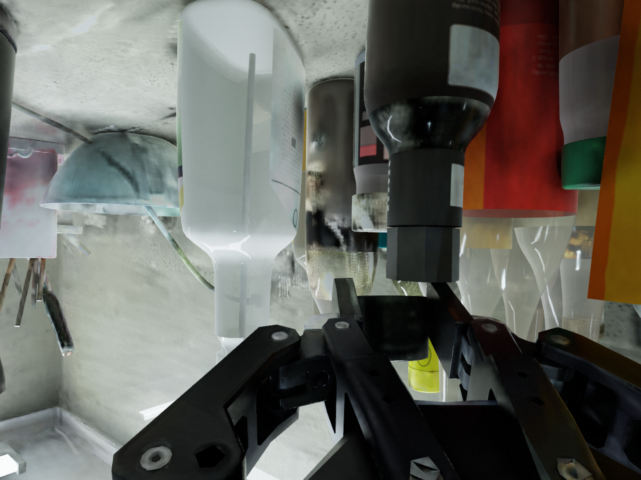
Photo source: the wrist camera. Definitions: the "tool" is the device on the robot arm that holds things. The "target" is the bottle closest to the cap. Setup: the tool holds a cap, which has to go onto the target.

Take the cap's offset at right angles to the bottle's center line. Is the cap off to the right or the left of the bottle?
It's off to the left.
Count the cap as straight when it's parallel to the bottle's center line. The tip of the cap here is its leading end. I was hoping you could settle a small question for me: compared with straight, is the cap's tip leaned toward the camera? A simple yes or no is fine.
No
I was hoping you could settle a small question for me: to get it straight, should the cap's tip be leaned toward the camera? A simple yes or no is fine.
Yes
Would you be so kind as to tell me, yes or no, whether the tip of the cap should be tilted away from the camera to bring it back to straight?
No
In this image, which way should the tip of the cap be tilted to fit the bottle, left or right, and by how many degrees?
Right, 2.7 degrees
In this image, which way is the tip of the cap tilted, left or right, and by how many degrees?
Left, 2.7 degrees
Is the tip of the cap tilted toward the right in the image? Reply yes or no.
no
